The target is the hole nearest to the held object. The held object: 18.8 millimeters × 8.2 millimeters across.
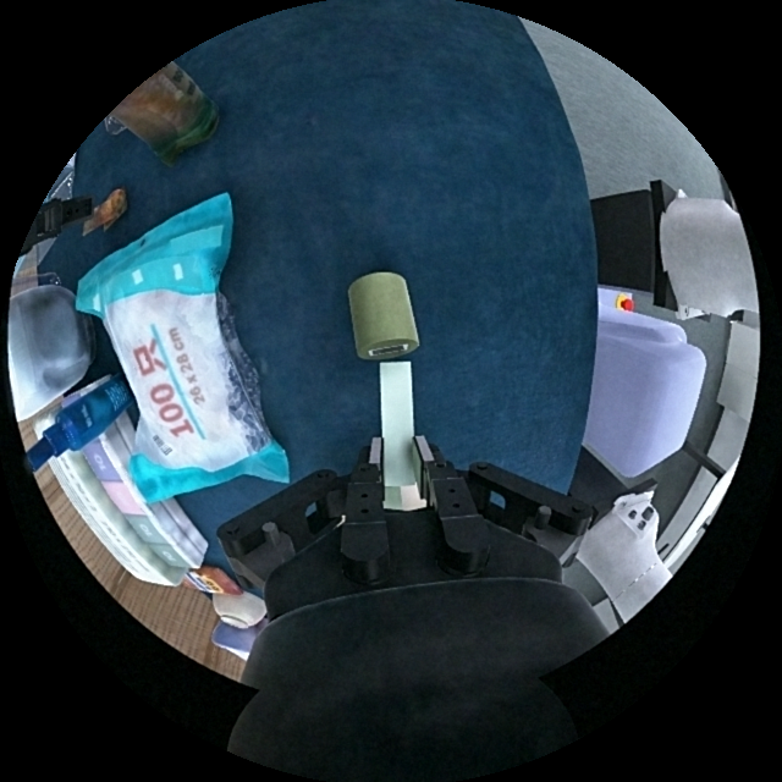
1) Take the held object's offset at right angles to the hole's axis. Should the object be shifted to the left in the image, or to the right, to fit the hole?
It should be shifted to the left.

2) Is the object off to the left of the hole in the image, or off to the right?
It's off to the right.

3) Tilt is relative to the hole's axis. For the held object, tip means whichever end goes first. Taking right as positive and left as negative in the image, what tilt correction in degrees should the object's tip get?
-8°

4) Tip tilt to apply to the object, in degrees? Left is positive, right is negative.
+8°

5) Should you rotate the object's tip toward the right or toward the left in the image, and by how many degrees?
Toward the left, 8°
